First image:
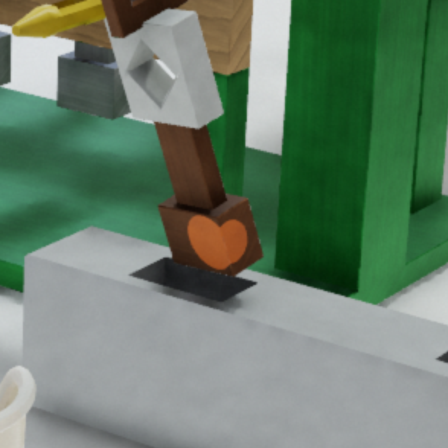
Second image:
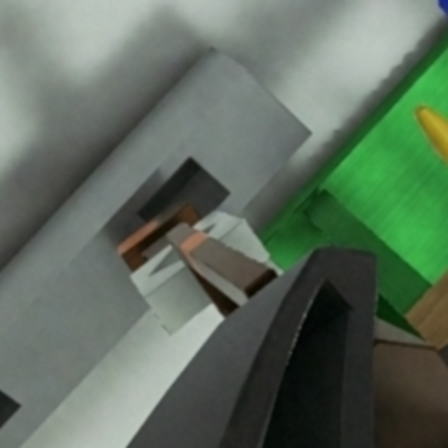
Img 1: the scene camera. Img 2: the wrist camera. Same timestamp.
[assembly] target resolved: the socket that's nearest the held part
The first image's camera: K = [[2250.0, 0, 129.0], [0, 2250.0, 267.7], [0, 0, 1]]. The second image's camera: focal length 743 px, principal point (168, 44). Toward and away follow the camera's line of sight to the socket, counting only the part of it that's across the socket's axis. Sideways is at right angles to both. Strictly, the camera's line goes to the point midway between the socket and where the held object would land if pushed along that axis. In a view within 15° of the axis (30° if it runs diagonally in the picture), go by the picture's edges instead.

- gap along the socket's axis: 7 mm
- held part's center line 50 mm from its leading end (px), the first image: (161, 57)
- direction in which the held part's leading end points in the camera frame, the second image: [-0.15, 0.15, 0.98]
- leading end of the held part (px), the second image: (159, 239)
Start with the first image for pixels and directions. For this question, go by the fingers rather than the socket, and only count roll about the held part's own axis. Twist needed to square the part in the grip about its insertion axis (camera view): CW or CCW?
CCW
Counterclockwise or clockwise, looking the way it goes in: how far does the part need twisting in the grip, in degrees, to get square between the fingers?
counterclockwise, 13 degrees
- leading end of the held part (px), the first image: (218, 260)
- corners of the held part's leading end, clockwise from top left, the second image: (115, 247), (179, 198), (202, 231), (138, 280)
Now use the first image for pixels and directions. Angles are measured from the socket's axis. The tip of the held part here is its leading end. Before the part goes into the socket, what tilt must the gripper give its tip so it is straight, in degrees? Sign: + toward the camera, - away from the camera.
+5°
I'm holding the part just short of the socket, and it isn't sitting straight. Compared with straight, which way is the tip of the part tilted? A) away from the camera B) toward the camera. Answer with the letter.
A
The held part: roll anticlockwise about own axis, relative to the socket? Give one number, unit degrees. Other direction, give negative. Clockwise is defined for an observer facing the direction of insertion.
-13
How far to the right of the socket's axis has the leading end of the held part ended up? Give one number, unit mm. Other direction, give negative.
6
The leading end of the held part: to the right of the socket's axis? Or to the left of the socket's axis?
right
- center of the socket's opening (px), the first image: (193, 278)
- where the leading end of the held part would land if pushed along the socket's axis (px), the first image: (217, 288)
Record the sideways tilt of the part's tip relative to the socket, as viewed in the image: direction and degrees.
Right, 17°
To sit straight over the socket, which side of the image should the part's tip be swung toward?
Left
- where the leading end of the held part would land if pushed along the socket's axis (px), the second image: (154, 228)
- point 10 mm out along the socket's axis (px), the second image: (185, 225)
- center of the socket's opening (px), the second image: (177, 210)
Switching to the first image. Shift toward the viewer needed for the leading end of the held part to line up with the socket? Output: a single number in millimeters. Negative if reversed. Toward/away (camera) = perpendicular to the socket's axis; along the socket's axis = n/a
-5
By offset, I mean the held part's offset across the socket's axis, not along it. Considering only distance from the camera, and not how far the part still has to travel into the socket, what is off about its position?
It is too close to the camera
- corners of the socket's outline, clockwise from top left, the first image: (127, 275), (166, 256), (258, 282), (221, 302)
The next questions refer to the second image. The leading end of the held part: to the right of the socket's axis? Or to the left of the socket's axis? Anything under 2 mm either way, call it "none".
left
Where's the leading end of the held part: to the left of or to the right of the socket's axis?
left
